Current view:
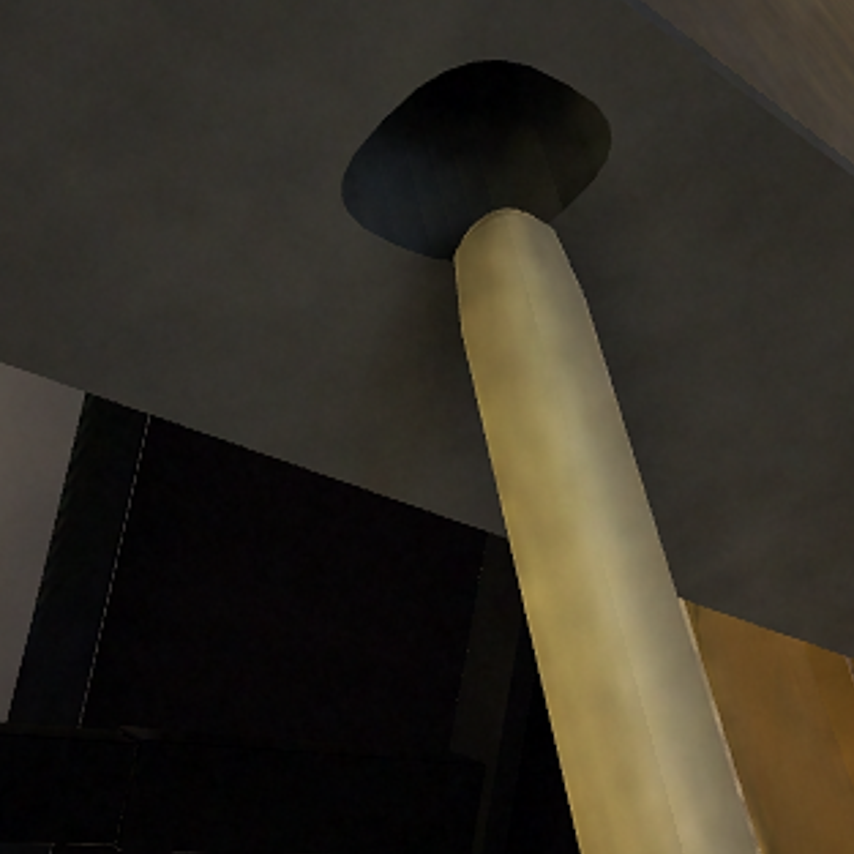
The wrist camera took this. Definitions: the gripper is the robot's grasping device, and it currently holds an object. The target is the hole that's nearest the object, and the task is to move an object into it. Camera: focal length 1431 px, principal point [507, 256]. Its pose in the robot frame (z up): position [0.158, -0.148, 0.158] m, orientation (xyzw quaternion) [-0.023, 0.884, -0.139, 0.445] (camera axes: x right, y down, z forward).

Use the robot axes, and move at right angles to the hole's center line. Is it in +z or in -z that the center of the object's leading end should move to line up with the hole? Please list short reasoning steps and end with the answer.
Move right ≈ -0.1 mm, along [-0.60, -0.43, -0.67]
Move away from the camera ≈ -1.7 mm, along [0.55, 0.39, -0.74]
z: -0.1 × -0.67 + -1.7 × -0.74 = 1.3 mm
Answer: +z
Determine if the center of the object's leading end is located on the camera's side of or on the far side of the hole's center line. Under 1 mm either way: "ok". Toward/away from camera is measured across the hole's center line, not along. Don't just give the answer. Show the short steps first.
Leading end at [500, 230], hole at [477, 167]
Gap along the axis ≈ 1.3 mm
Pushed straight in, it lands at [492, 202]
Its miss has a component of 37.1 px away from the camera
Scale that way ≈ 21.55 px/mm
Offset = 37.1 / 21.55 = 1.7 mm
Answer: Far side
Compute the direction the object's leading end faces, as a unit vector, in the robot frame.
[0.49, -0.87, 0.08]
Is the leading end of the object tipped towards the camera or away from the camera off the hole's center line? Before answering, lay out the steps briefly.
Leading end at [500, 230]
10 mm back along its center line: [578, 518]
If it were straight, that would be at [579, 496]
The difference has a component of 23.2 px away from the camera
At about 18.35 px/mm, that's 23.2 / 18.35 = 1.3 mm
Its rear end leans asin(1.3 / 10) = 7° that way, so its leading end points towards the camera
Answer: Towards
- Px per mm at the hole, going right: 32.0
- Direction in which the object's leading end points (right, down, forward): [-0.22, -0.81, 0.54]
